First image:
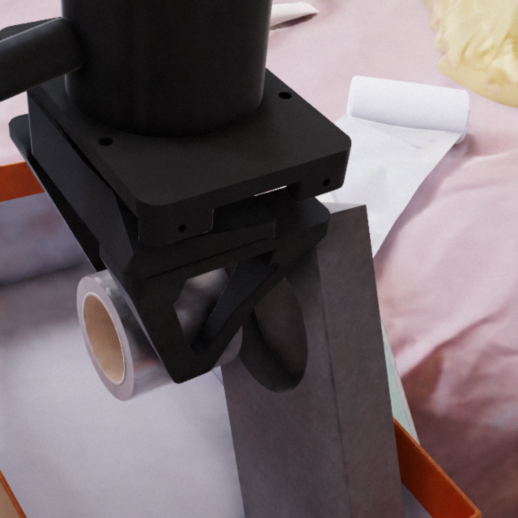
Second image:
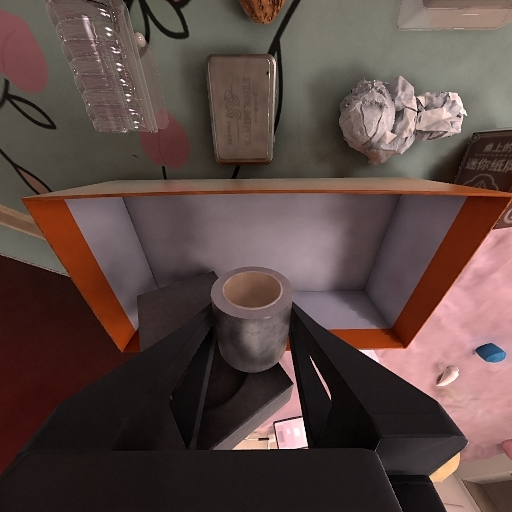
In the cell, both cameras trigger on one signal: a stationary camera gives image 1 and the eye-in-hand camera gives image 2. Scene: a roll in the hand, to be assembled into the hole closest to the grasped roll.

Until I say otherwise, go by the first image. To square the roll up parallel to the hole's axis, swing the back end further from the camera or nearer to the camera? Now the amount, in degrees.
Nearer, 2.3°

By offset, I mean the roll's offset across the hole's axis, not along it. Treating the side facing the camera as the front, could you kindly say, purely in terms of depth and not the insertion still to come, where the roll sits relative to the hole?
Behind it

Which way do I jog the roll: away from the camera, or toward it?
toward

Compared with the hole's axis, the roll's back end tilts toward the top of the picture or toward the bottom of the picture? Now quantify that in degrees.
Down, 2.0°

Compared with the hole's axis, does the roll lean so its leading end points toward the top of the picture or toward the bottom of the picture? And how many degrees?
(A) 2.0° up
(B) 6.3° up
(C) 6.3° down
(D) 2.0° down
A
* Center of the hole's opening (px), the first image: (262, 321)
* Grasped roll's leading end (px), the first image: (209, 302)
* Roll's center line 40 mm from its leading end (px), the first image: (111, 336)
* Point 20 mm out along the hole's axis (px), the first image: (212, 337)
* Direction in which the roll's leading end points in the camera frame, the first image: [0.83, -0.27, 0.48]
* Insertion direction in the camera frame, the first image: [0.82, -0.23, 0.52]
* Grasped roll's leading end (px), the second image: (252, 337)
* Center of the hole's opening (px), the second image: (209, 359)
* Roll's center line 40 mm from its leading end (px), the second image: (252, 291)
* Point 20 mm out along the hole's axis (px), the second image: (204, 339)
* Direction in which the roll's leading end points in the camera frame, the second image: [0.00, 0.88, 0.47]
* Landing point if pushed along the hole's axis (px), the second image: (252, 340)
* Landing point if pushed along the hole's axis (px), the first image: (217, 300)

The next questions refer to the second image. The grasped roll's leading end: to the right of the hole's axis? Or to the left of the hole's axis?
Right

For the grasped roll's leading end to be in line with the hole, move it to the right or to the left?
Left

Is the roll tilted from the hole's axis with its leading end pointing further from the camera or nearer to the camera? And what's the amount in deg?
Nearer, 3.0°
